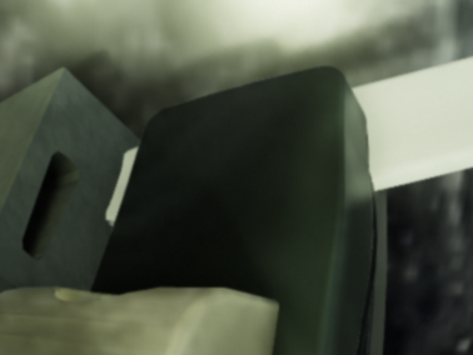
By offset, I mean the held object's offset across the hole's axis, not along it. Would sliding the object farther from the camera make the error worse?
Yes
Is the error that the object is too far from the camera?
Yes
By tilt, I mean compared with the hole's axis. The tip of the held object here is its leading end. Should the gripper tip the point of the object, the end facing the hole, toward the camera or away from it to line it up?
Away from it
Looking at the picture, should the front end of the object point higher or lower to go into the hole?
lower
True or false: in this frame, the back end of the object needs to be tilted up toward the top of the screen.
True
